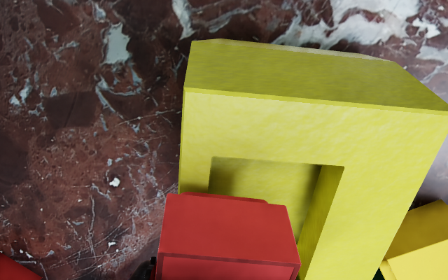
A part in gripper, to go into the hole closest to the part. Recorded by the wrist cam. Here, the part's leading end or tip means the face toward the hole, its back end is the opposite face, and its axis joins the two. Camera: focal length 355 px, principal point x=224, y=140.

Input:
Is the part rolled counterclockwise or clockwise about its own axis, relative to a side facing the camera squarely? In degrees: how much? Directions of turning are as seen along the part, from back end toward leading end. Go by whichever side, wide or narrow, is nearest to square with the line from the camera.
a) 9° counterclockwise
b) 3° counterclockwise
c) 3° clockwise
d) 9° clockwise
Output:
d
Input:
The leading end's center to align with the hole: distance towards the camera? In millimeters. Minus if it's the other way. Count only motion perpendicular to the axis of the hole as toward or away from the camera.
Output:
+3
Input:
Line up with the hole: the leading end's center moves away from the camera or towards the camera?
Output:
towards
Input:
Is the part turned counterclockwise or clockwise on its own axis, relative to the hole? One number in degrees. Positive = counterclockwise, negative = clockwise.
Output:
-3
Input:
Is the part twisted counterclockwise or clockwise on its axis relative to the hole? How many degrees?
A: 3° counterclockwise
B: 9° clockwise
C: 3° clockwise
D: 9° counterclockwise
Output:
C
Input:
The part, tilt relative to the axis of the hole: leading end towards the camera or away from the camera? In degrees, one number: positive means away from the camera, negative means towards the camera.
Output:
-1
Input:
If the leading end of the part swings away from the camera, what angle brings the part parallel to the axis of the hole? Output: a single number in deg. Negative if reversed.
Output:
+1
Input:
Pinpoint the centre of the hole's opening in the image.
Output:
x=263, y=230
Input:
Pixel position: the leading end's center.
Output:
x=214, y=246
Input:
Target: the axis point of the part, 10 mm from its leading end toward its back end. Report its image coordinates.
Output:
x=214, y=273
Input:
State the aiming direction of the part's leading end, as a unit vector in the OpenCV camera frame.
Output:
[-0.03, -0.54, 0.84]
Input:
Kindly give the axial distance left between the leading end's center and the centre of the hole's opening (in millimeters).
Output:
2 mm
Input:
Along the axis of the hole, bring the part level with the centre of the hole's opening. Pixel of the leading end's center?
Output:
x=214, y=241
